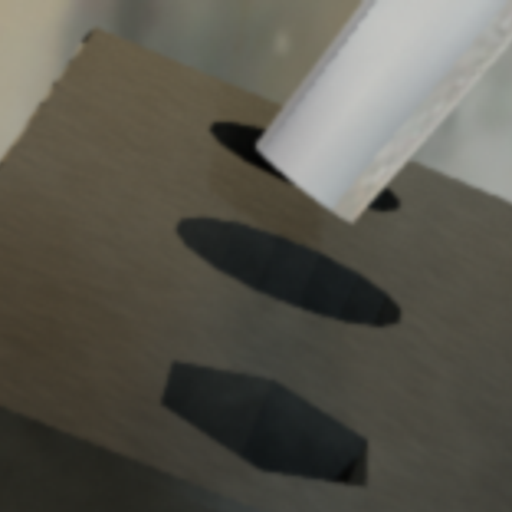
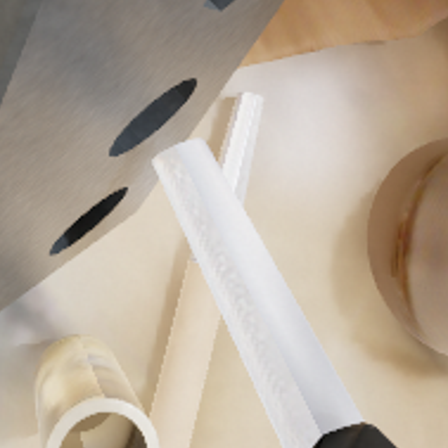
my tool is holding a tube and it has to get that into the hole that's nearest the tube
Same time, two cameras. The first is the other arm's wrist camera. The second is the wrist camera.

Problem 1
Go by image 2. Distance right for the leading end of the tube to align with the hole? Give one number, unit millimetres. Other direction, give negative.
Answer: 0.5
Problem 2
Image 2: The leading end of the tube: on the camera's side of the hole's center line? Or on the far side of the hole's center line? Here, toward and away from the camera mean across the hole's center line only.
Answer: Far side
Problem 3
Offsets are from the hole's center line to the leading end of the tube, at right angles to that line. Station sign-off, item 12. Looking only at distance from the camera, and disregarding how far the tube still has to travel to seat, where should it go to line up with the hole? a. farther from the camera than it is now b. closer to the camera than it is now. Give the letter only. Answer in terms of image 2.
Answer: b
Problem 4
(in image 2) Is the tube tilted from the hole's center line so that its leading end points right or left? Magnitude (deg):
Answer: Right, 15°
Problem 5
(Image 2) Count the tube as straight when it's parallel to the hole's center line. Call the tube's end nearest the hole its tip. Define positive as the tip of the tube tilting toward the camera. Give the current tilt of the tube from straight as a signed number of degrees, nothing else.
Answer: -8
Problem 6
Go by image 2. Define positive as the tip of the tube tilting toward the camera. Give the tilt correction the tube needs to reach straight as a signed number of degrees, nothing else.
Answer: 8
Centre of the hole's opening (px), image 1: (290, 270)
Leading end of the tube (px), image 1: (302, 185)
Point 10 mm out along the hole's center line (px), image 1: (369, 86)
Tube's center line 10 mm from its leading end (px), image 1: (432, 25)
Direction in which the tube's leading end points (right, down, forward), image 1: [-0.62, 0.70, 0.36]
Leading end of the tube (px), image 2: (177, 149)
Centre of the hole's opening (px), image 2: (154, 117)
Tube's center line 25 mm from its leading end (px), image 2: (299, 385)
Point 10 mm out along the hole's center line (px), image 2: (221, 188)
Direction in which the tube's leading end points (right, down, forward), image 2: [-0.43, -0.79, 0.44]
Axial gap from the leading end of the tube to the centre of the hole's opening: 3.8 mm
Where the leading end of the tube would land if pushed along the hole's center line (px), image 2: (154, 124)
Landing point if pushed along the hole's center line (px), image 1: (274, 252)
